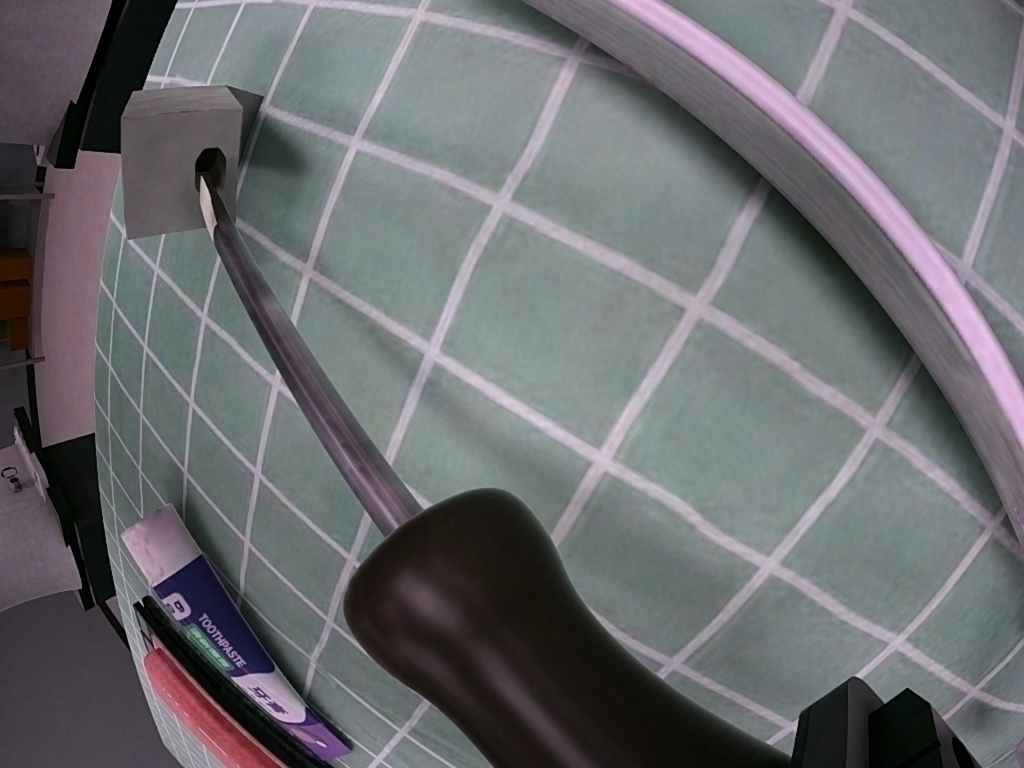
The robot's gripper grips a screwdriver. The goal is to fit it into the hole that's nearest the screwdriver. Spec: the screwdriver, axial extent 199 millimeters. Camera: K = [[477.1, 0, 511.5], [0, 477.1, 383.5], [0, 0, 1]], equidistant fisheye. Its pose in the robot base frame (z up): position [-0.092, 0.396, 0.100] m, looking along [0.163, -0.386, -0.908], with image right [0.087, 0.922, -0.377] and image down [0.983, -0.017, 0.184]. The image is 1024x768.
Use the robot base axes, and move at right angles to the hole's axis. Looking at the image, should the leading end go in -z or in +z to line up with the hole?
-z
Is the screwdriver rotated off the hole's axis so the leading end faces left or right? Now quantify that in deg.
Left, 5°
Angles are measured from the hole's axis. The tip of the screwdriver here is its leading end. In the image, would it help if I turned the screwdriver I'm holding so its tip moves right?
Yes
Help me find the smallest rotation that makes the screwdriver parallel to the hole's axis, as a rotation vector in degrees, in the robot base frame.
[5, -4, 1]
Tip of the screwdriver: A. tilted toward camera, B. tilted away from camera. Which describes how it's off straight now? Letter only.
A
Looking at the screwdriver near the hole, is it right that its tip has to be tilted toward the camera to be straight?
No
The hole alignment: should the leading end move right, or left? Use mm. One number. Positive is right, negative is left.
+3.1
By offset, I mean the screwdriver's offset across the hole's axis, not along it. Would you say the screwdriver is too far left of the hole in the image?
Yes
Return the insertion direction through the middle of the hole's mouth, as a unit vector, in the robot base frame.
[-0.59, -0.72, -0.35]
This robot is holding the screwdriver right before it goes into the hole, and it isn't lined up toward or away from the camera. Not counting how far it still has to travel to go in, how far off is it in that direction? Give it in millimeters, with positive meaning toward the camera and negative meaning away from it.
-2.2 mm
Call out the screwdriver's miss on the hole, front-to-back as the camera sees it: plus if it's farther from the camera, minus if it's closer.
+2.2 mm
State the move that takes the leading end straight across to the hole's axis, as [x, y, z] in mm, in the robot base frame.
[-2.5, 2.6, -1.2]
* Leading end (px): (201, 188)
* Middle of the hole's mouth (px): (210, 172)
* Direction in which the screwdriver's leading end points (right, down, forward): [-0.64, -0.65, 0.40]
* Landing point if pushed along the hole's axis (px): (201, 185)
